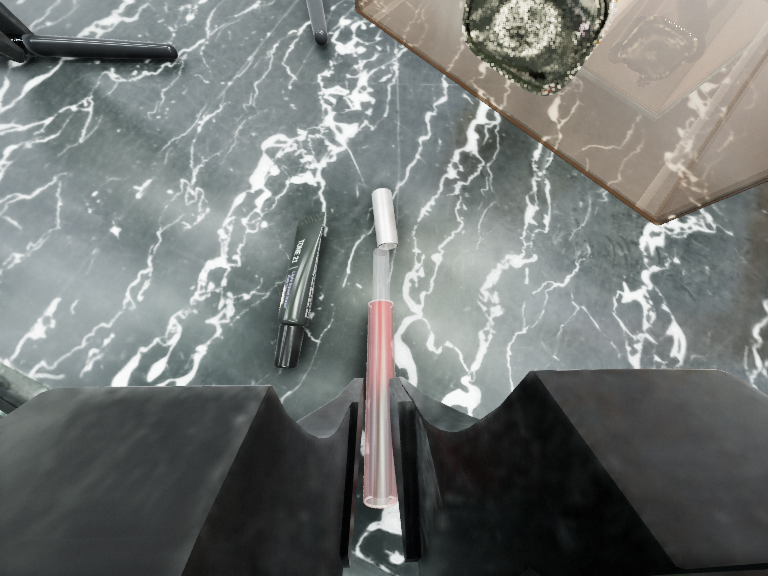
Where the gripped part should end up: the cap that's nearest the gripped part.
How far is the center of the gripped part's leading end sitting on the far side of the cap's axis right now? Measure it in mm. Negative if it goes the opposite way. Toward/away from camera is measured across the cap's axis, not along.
-1.9
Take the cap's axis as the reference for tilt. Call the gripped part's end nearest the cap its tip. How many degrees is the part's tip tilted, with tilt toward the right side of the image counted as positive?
5.4°
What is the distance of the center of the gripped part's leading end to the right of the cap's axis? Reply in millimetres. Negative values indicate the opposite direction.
-4.8
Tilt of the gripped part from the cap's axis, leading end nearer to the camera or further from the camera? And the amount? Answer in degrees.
further, 13.6°
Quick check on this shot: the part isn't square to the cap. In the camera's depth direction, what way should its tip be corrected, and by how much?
Toward the camera, 13.6°
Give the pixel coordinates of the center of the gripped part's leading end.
(381, 251)
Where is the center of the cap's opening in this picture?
(387, 246)
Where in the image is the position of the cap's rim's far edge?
(388, 249)
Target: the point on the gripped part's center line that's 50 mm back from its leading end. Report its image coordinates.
(380, 325)
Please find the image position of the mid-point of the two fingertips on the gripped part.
(381, 370)
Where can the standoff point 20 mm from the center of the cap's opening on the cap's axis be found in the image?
(391, 275)
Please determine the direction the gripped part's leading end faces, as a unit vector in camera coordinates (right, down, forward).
[0.00, -0.90, 0.43]
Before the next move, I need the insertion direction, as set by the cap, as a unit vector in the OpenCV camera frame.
[-0.11, -0.97, 0.21]
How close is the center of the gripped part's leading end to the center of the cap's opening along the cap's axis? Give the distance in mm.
4.0 mm
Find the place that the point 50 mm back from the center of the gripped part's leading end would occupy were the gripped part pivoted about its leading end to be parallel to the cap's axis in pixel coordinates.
(389, 328)
